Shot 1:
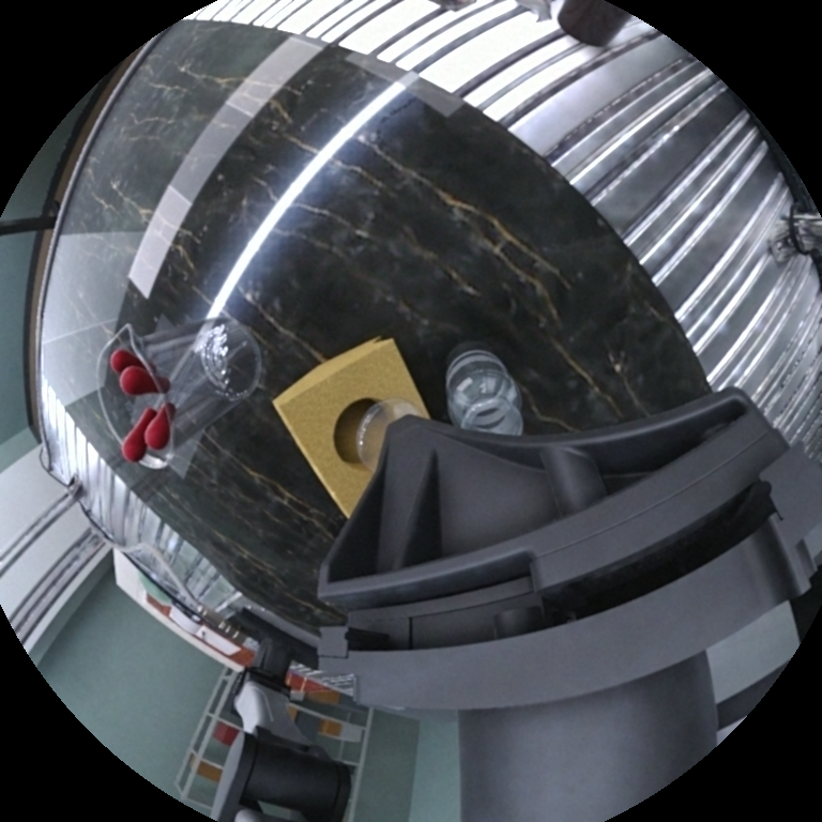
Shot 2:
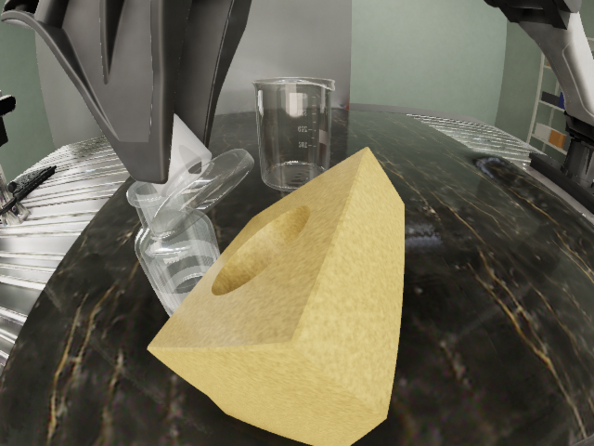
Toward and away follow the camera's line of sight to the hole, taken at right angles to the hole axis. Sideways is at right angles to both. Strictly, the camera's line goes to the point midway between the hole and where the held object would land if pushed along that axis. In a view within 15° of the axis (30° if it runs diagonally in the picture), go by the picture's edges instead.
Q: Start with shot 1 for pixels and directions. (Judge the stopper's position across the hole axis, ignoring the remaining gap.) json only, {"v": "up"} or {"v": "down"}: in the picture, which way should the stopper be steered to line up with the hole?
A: {"v": "down"}
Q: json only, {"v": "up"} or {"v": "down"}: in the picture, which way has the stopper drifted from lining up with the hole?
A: {"v": "up"}
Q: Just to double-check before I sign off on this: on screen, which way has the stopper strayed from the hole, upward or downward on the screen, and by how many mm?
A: Upward, 2.9 mm
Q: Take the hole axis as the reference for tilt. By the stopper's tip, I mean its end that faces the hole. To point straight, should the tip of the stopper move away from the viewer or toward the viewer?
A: away
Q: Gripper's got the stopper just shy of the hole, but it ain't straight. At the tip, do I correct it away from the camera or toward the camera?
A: Away
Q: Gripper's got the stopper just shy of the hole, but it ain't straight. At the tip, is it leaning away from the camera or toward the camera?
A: Toward
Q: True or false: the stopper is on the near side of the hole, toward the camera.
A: False
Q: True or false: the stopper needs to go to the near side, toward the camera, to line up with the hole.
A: True
